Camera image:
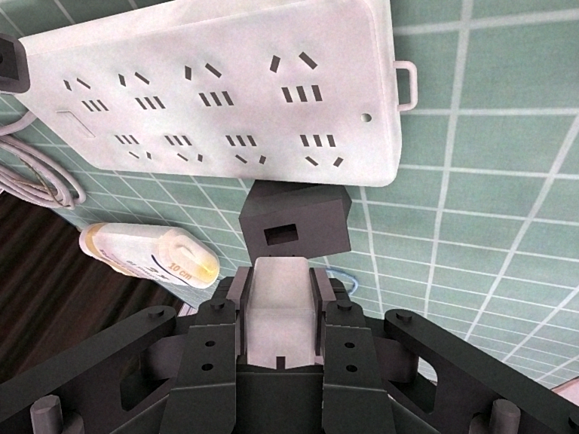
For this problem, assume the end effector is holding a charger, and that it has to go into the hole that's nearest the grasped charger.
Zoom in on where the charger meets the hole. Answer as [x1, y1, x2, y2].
[220, 190, 370, 340]
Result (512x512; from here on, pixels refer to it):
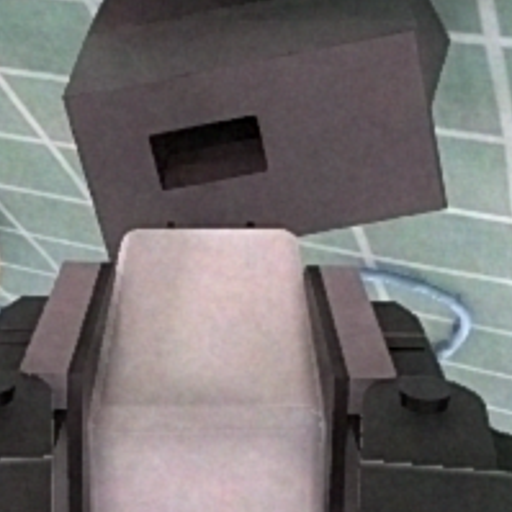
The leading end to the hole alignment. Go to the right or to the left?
left
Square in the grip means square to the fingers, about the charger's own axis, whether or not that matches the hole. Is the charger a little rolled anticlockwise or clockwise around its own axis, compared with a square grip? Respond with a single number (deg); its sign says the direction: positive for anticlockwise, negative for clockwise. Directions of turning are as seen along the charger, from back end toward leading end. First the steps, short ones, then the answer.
Across its leading end, its midline runs from [166, 239] to [254, 239]
Square in the fingers, that would run from [166, 238] to [254, 239]
So it's rolled about 1° anticlockwise
Answer: 1
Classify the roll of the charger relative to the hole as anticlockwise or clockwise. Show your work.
Across its leading end, its midline runs from [166, 239] to [254, 239]
Matched to the hole, that would run from [167, 247] to [253, 230]
So it's rolled about 13° clockwise
Answer: clockwise
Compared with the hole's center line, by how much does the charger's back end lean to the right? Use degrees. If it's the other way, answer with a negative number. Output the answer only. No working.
1
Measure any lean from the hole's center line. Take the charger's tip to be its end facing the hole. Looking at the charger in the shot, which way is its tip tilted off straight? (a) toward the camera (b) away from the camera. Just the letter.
b
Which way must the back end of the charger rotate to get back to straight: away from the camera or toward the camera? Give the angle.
Away from the camera, 5°
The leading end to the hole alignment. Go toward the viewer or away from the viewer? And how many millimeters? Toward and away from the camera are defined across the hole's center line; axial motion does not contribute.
toward, 10.1 mm
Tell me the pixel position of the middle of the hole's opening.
[208, 153]
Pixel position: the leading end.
[210, 239]
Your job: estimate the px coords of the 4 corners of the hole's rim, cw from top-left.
[147, 135], [256, 114], [269, 171], [162, 191]
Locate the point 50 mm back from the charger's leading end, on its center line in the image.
[208, 412]
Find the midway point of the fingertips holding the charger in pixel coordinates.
[209, 351]
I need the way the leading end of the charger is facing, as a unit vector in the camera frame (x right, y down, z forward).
[-0.02, -0.29, 0.96]
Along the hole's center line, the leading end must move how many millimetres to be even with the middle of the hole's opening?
10.8 mm
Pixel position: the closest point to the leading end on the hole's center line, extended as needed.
[206, 182]
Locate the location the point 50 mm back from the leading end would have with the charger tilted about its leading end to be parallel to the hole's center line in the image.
[199, 442]
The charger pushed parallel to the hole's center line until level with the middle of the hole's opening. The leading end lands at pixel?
[212, 207]
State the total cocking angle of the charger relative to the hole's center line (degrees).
5 degrees
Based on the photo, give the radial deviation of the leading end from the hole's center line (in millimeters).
10.1 mm
